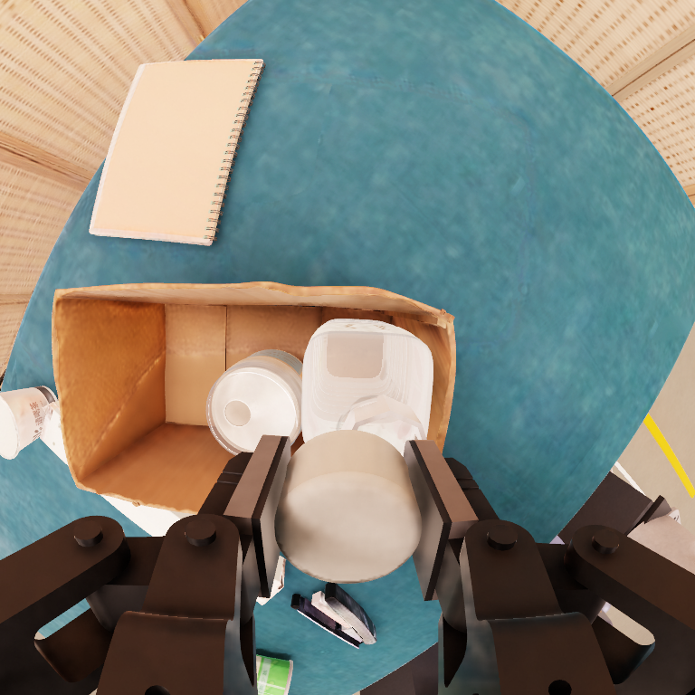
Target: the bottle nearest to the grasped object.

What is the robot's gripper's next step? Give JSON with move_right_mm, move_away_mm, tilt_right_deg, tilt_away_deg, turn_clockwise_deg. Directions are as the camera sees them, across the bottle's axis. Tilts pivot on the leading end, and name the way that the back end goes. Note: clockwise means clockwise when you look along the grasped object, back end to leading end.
{"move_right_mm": 11.6, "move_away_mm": -1.6, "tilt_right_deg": 1, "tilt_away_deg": -4, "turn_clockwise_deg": 0}
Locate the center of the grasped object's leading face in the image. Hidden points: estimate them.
[347, 485]
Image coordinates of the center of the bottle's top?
[386, 454]
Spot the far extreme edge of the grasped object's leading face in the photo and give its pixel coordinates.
[355, 531]
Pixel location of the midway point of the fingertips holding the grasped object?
[347, 482]
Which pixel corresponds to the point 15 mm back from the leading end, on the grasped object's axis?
[347, 521]
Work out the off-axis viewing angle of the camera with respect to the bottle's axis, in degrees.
25
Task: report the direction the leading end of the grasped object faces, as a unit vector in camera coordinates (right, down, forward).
[-0.01, -0.20, 0.98]
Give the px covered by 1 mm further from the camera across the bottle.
3.1
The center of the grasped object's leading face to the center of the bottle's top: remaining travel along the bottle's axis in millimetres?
11.8 mm
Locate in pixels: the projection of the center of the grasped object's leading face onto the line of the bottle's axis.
[391, 473]
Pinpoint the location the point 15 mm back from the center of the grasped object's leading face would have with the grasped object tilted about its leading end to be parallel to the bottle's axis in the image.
[347, 517]
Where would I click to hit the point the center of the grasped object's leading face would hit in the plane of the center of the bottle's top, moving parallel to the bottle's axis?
[346, 465]
